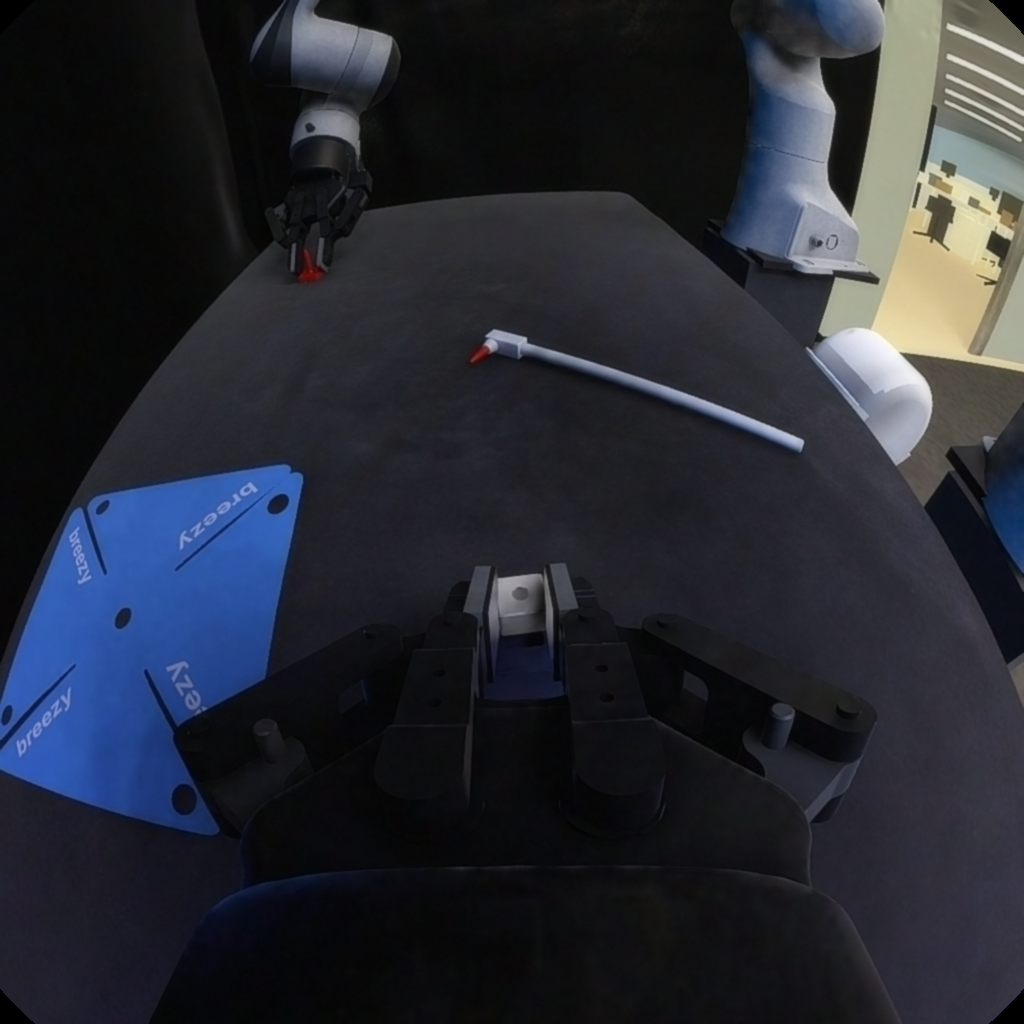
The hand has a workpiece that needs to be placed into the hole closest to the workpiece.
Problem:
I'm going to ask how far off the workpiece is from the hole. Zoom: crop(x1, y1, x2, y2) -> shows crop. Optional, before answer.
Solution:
crop(470, 570, 570, 670)
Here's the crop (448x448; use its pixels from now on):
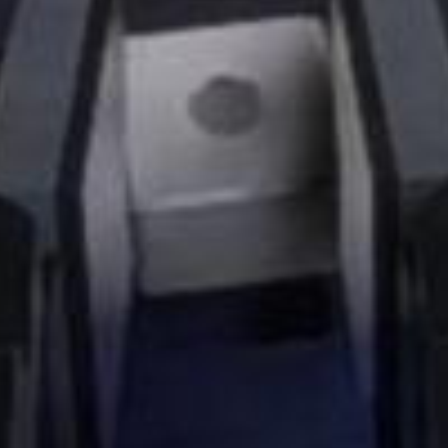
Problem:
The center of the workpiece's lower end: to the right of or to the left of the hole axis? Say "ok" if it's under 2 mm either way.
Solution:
ok
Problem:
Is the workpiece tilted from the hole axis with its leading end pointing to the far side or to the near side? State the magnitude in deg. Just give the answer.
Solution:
8° to the near side
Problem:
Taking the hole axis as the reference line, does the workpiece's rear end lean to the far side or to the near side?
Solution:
far side
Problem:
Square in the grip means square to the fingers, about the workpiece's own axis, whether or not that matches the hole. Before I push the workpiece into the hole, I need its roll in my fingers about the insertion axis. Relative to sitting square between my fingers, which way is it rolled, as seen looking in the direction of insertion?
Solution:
Counterclockwise
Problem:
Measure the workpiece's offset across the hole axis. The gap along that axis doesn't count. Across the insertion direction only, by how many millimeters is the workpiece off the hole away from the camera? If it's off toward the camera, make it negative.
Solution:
+2.7 mm
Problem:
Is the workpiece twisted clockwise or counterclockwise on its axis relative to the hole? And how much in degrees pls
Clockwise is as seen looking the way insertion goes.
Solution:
5° counterclockwise
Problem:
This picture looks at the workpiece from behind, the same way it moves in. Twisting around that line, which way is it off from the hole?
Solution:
Counterclockwise.
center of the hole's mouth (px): [216, 245]
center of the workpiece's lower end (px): [233, 200]
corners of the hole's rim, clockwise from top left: [104, 155], [320, 143], [335, 339], [108, 351]
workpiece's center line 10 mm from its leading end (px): [227, 122]
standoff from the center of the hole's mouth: 2.4 mm
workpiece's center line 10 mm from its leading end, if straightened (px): [229, 137]
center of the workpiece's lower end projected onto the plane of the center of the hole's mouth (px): [234, 214]
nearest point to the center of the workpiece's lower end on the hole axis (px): [215, 231]
